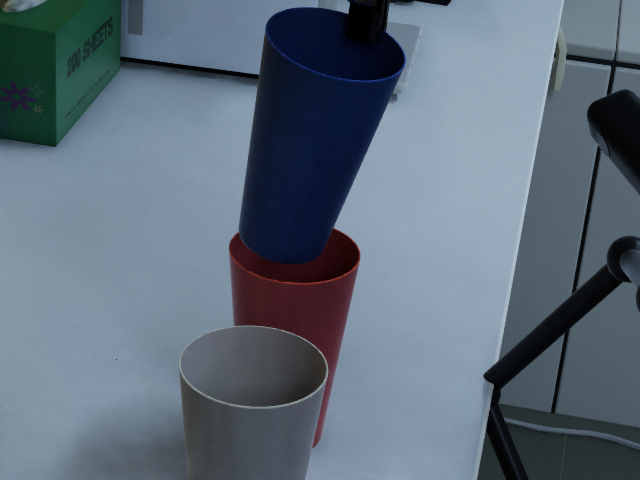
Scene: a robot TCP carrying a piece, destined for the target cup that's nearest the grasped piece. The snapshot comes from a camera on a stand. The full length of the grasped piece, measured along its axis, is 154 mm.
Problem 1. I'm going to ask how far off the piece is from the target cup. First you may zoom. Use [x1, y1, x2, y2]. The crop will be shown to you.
[70, 0, 460, 390]
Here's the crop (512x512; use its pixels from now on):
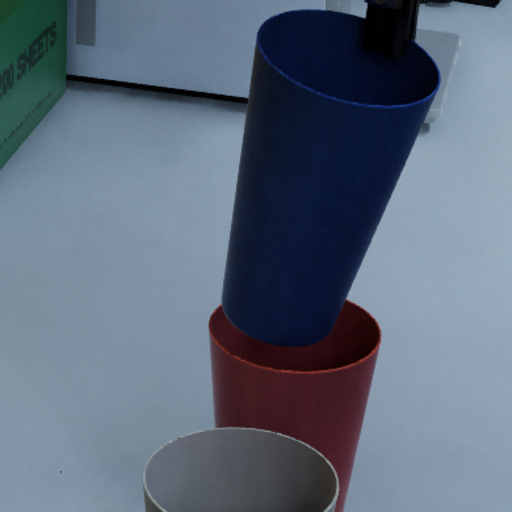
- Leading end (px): [276, 314]
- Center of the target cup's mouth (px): [295, 329]
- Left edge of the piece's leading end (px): [221, 302]
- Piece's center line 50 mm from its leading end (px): [299, 235]
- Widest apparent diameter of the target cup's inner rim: 169 px
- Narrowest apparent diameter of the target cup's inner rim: 82 px
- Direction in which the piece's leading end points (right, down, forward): [-0.24, 0.80, 0.55]
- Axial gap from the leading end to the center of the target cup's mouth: 12 mm
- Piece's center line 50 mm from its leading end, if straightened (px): [283, 227]
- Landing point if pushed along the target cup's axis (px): [275, 334]
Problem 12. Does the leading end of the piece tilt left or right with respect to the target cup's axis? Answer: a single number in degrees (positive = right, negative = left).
-10
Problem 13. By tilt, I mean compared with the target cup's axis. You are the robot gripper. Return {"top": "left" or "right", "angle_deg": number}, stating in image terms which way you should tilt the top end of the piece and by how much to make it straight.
{"top": "left", "angle_deg": 10}
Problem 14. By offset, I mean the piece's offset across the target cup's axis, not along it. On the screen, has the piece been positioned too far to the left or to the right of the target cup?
It has been positioned too far to the left.
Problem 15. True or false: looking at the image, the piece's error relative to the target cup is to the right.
False
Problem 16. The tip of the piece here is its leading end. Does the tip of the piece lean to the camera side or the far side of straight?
It leans to the far side, by 6°.
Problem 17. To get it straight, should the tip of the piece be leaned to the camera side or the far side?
Lean it 6° to the camera side.
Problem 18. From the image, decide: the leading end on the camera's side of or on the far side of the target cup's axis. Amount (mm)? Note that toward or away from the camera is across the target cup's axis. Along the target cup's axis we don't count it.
Camera's side, 7 mm
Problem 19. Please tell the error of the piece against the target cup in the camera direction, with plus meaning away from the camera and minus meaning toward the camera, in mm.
-7 mm
